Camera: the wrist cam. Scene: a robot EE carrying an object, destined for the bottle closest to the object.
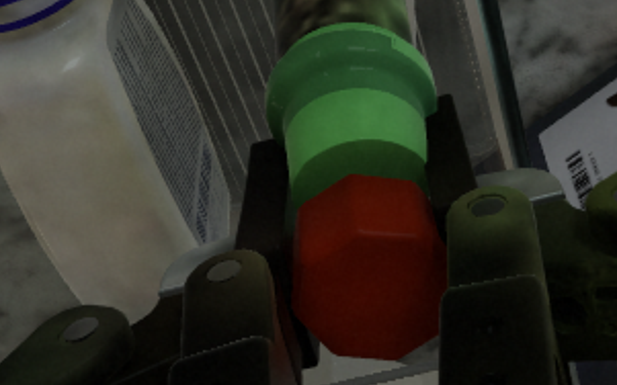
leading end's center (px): (369, 241)
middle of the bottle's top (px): (362, 189)
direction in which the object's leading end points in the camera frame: [-0.08, -0.35, 0.93]
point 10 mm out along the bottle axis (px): (368, 241)
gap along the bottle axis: 6.4 mm
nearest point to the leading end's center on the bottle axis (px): (366, 222)
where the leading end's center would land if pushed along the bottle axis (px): (365, 208)
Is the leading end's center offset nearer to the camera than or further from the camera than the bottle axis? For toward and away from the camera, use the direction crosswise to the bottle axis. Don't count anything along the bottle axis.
further
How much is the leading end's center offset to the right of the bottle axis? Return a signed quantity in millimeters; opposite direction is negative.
0.2
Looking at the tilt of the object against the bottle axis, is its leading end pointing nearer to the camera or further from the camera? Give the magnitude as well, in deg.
14.7 degrees further
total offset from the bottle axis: 4.4 mm
